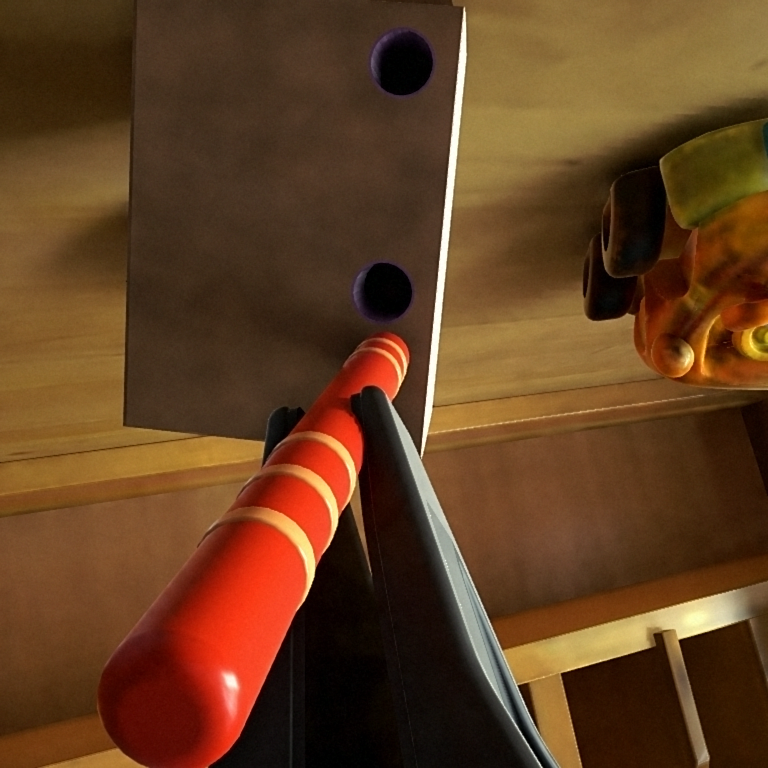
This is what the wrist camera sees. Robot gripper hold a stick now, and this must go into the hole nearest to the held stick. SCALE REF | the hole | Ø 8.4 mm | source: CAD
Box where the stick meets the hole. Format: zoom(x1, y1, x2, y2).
zoom(280, 230, 530, 480)
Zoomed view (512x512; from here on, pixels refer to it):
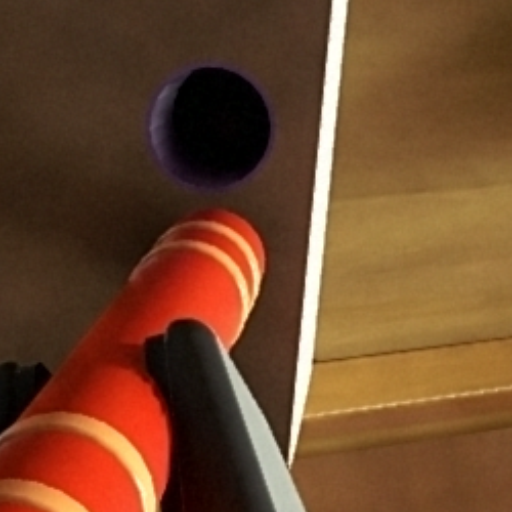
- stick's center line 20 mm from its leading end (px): (173, 323)
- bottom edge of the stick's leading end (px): (215, 306)
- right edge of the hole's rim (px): (270, 128)
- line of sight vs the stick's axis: 13°
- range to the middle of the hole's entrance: 12.1 cm
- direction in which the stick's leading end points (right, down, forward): [0.12, -0.23, 0.97]
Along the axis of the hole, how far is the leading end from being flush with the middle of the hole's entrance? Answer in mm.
Unclear when looking along the axis: probably 0 to 7 mm. A side view would settle it.
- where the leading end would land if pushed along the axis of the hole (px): (218, 252)
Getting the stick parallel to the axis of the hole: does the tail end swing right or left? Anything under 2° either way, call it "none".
none
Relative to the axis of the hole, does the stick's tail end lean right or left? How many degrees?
1° left
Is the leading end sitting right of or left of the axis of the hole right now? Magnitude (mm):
0.6 mm right
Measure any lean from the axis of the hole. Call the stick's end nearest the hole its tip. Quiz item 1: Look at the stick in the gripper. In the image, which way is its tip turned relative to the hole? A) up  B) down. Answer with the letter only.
A
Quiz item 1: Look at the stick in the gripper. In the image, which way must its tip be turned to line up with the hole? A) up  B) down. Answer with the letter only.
B
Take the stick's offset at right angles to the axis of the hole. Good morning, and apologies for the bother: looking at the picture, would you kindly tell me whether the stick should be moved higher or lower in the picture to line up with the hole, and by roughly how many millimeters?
Higher, by 8.8 mm
